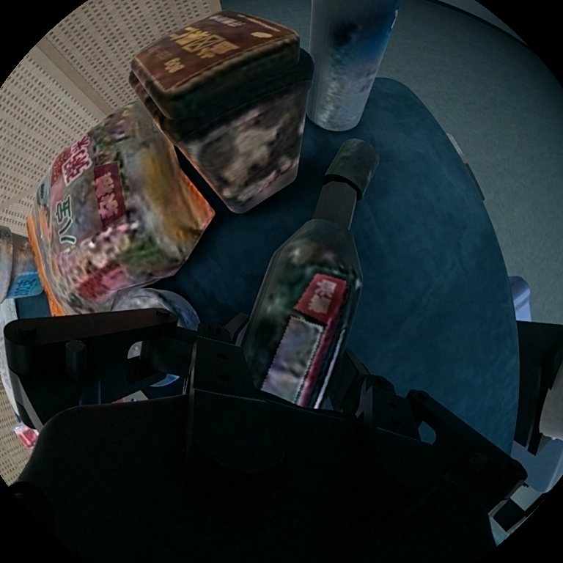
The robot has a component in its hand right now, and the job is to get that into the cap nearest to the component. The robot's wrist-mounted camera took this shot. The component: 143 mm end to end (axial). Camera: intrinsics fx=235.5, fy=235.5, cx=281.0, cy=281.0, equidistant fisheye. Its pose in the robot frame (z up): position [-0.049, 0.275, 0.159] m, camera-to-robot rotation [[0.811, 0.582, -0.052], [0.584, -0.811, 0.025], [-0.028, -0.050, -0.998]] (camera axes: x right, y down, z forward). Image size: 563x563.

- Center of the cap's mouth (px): (342,188)
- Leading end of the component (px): (339,192)
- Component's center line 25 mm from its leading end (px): (330,226)
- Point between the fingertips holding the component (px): (289,350)
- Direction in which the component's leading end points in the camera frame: [0.32, -0.92, 0.21]
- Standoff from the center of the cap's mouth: 5.1 mm
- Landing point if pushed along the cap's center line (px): (343,186)
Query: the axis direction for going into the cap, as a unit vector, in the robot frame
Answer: [-0.12, 0.99, 0.00]
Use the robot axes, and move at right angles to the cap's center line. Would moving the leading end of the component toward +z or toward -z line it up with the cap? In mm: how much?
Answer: 2.7 mm -z
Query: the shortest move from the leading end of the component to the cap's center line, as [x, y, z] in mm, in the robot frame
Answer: [0.0, 0.0, -2.7]
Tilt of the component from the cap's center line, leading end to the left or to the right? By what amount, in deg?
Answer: 10 degrees left
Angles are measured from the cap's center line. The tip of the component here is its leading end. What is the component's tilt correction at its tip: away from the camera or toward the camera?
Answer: The tip needs 10° toward the camera.
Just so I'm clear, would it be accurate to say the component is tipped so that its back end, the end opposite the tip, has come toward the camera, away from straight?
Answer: Yes
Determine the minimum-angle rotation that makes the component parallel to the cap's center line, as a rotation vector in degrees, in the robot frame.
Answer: [10, 1, -10]
